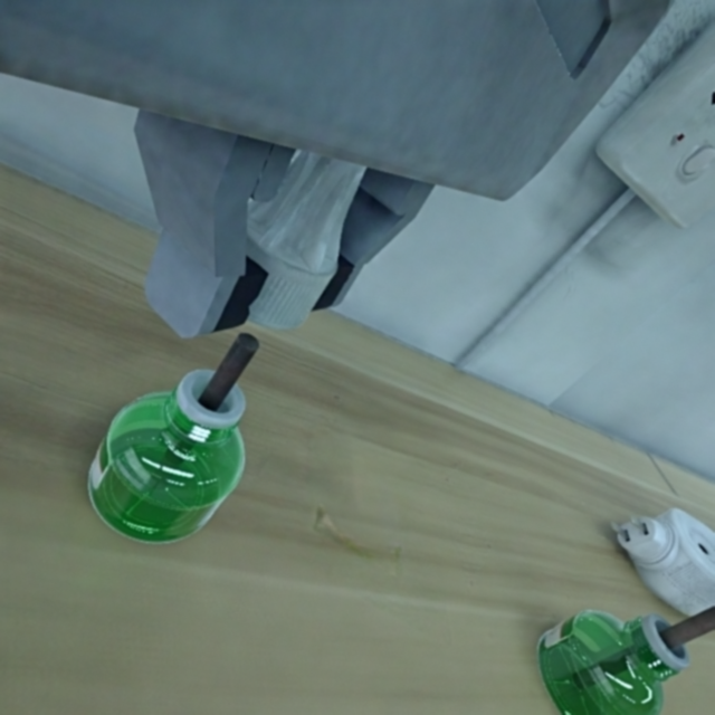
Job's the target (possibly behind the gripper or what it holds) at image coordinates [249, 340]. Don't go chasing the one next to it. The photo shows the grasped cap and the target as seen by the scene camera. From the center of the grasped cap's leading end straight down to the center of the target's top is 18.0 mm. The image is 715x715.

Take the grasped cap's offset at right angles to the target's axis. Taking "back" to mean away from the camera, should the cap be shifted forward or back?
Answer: back

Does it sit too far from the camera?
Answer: No.

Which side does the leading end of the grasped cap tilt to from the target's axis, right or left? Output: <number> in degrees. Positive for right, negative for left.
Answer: 1

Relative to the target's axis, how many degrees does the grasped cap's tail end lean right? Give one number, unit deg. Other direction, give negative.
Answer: -1

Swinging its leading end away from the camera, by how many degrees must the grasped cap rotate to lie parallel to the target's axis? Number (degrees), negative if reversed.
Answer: 0

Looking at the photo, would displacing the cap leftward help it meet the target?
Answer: No

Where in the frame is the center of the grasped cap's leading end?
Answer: (256, 291)

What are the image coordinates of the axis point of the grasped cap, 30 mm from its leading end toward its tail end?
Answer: (315, 192)

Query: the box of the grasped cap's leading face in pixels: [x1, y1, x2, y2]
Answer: [201, 254, 305, 331]

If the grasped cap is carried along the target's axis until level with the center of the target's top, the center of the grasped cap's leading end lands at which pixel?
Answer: (226, 340)

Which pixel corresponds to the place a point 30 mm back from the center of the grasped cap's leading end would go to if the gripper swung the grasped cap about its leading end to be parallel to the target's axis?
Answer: (316, 192)

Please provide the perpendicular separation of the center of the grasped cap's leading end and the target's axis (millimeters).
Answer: 7.6 mm
